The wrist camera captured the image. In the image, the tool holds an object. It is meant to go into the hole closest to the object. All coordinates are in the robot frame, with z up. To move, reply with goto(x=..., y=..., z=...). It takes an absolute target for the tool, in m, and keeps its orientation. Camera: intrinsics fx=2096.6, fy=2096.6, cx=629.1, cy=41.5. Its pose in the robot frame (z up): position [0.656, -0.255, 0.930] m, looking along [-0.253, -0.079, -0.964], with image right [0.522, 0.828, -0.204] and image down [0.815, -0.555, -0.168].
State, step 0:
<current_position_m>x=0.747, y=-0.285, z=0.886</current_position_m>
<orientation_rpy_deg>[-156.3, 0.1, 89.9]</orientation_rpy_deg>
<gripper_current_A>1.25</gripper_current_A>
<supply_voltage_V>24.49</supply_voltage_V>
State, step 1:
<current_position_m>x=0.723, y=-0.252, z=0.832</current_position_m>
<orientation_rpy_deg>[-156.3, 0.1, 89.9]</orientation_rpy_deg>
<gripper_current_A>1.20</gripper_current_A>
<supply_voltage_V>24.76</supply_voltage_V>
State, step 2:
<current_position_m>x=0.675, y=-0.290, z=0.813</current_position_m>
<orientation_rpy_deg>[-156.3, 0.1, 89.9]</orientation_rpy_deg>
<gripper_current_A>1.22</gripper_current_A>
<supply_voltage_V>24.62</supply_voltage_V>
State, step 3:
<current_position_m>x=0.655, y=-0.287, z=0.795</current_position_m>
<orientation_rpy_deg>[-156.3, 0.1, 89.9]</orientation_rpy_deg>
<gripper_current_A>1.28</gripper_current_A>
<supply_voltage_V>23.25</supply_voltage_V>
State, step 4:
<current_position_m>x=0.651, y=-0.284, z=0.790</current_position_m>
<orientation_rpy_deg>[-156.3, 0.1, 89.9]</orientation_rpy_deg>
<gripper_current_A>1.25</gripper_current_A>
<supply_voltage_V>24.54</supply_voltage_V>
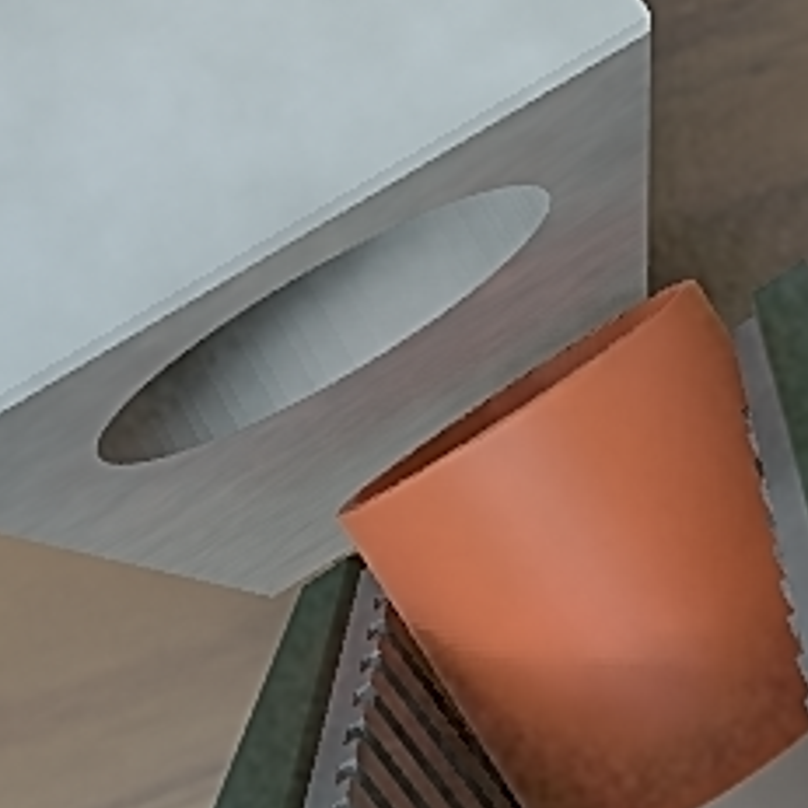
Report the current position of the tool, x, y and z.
x=0.651, y=-0.284, z=0.790
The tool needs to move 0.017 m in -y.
goto(x=0.651, y=-0.301, z=0.790)
